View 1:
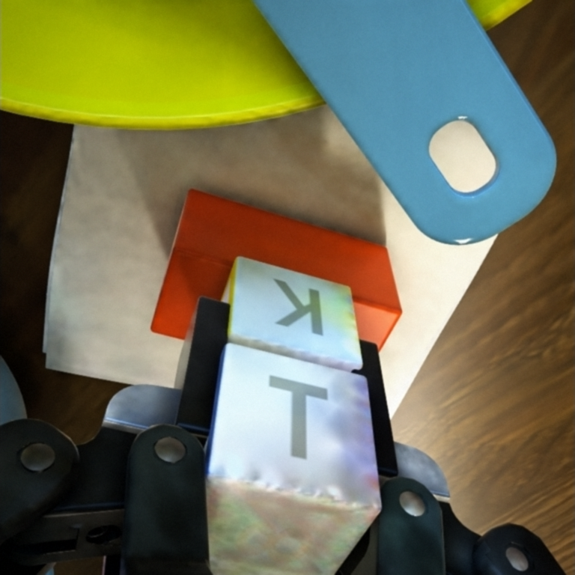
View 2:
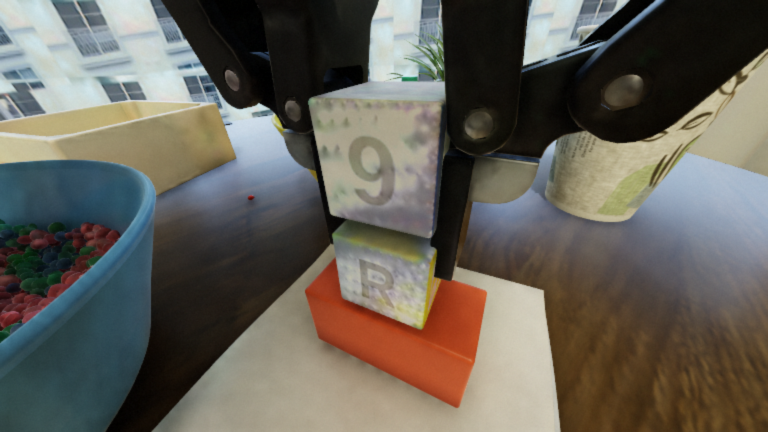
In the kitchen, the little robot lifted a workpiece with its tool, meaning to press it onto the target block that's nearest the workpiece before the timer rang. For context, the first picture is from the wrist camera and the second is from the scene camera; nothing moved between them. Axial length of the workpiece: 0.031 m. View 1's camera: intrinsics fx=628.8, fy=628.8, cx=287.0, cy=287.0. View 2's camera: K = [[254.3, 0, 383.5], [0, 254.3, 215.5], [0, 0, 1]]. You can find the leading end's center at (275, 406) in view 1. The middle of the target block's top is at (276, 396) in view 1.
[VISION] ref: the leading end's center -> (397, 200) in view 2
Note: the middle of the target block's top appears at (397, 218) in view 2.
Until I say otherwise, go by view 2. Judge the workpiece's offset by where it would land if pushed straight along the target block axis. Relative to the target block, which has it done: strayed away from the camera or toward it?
away
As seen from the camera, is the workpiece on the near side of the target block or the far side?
far
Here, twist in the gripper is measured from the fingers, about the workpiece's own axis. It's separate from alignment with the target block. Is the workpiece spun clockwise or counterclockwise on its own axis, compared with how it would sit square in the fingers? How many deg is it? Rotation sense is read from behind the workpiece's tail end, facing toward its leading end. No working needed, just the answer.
0 deg
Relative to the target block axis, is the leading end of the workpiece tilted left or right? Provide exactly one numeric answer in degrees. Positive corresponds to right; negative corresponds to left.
1
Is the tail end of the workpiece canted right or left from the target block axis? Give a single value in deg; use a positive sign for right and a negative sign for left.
-1
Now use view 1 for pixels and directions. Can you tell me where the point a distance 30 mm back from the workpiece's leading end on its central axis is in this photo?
(270, 537)
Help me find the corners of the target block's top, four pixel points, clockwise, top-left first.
(229, 331), (365, 365), (316, 451), (194, 424)
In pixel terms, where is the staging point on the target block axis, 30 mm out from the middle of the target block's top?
(274, 519)
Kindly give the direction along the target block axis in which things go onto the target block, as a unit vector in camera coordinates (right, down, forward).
[0.00, -0.60, 0.80]
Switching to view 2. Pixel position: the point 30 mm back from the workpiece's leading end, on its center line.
(396, 91)
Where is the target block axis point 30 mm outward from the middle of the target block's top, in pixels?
(398, 115)
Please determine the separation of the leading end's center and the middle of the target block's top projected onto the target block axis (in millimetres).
4.9 mm
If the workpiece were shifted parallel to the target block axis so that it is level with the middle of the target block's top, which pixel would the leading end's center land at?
(397, 214)
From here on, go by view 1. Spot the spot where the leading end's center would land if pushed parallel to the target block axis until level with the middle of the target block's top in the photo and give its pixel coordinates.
(275, 389)
